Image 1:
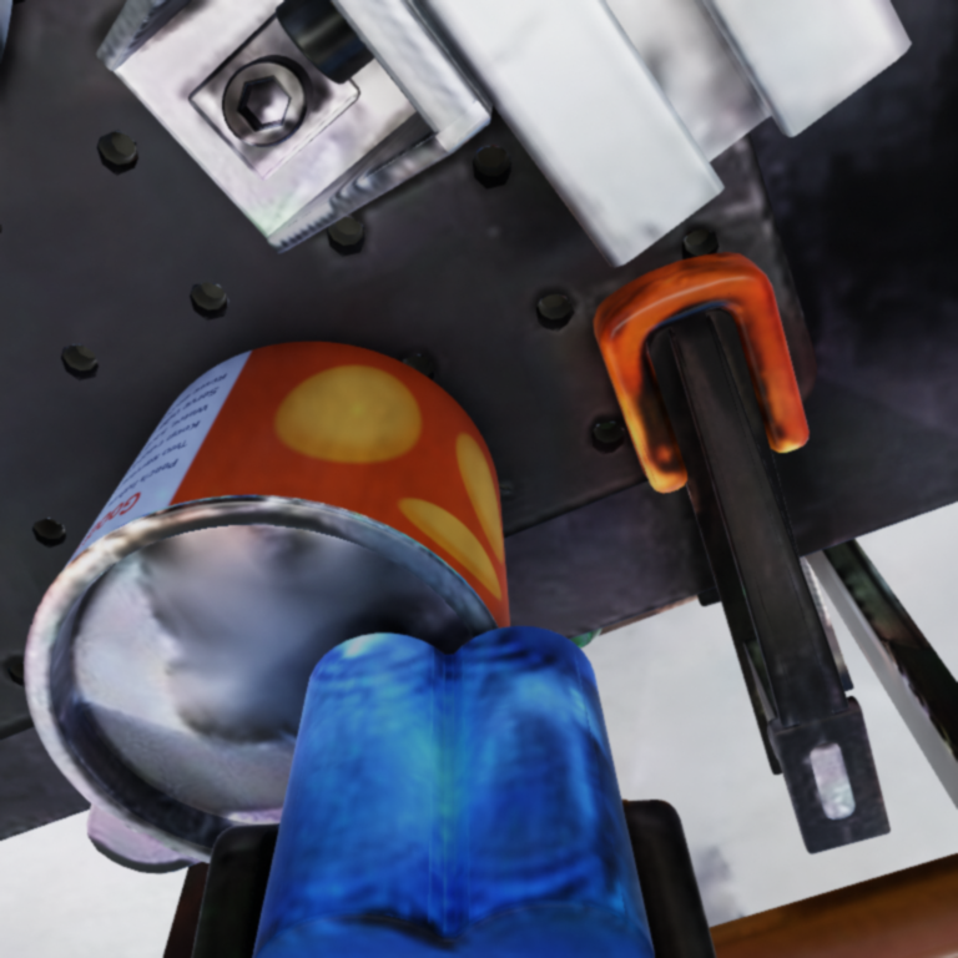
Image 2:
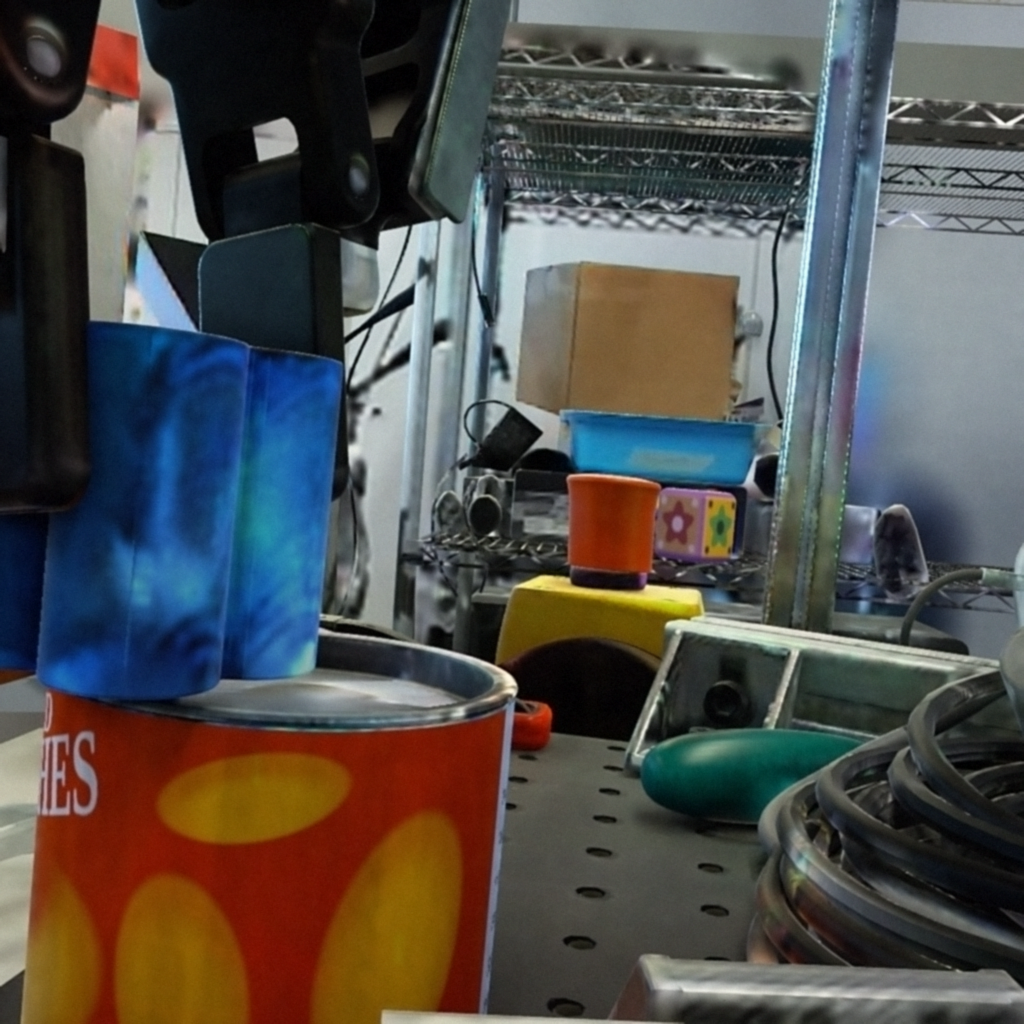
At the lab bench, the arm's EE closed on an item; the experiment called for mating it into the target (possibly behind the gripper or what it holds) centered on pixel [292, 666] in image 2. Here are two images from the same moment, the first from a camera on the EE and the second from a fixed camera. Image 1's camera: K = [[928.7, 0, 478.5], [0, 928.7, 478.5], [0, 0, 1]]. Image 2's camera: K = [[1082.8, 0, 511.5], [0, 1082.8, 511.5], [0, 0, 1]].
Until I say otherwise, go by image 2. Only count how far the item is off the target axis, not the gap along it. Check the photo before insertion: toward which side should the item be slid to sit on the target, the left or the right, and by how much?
The right, 19.9 mm

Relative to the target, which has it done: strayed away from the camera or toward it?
toward

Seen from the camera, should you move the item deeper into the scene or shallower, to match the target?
Deeper

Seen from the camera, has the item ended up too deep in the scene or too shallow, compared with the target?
Too shallow
